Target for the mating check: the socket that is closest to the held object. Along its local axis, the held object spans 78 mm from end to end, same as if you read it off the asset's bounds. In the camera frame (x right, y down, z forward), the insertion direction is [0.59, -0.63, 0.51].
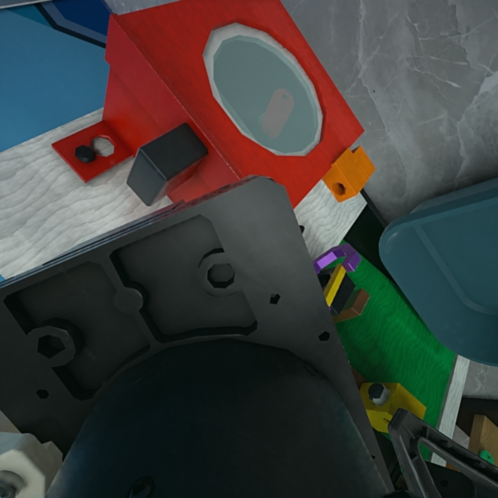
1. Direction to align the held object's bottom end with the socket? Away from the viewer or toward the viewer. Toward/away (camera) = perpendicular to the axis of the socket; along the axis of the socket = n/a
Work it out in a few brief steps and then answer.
Leading end at (303, 227), socket at (338, 189)
Gap along the axis ≈ 46.9 mm
Pushed straight in, it lands at (334, 189)
Its miss has a component of 1.8 px away from the viewer
Scale that way ≈ 1.14 px/mm
Offset = 1.8 / 1.14 = 1.6 mm
So: Toward
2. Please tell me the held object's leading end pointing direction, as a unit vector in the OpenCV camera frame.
[0.77, -0.48, 0.42]
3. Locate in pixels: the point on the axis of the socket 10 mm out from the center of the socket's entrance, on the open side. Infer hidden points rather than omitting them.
(331, 196)
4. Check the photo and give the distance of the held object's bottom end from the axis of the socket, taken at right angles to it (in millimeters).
2.4 mm
